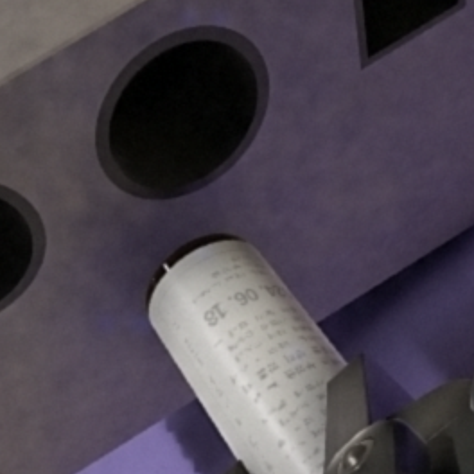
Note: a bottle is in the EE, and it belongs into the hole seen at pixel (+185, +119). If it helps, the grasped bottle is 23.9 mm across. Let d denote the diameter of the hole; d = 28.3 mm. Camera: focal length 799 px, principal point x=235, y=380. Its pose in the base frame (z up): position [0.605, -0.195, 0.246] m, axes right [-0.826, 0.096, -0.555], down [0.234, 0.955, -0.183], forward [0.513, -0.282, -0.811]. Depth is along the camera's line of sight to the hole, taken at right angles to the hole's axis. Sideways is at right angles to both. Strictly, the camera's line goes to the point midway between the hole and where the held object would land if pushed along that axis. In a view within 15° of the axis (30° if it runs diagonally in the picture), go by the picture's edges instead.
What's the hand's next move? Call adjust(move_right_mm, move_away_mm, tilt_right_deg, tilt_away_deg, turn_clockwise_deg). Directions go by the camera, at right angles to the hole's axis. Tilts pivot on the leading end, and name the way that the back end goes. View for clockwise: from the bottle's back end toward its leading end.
adjust(15.2, -21.3, 0, 1, 0)
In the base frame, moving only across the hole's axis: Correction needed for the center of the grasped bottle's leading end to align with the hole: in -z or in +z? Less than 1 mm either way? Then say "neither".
+z
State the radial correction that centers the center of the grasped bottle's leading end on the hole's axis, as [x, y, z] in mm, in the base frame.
[-17.7, -9.8, 16.6]
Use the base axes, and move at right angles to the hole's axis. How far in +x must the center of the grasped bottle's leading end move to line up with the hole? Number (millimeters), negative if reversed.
-18
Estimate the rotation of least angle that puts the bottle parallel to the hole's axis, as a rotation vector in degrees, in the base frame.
[-1, 0, -1]
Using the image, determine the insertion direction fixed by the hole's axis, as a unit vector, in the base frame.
[0.48, -0.87, 0.00]
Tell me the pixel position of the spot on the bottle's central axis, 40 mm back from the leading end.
x=311, y=438
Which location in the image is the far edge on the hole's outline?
x=217, y=168
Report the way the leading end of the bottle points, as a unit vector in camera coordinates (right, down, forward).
[-0.48, -0.71, 0.51]
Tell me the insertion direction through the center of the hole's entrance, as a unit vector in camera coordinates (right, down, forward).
[-0.48, -0.72, 0.49]
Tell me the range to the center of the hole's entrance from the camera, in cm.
14.3 cm
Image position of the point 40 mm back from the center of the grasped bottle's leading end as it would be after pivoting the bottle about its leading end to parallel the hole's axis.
x=311, y=440
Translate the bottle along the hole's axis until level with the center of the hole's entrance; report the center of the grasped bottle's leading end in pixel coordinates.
x=169, y=237
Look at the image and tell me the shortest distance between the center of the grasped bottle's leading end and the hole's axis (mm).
26 mm
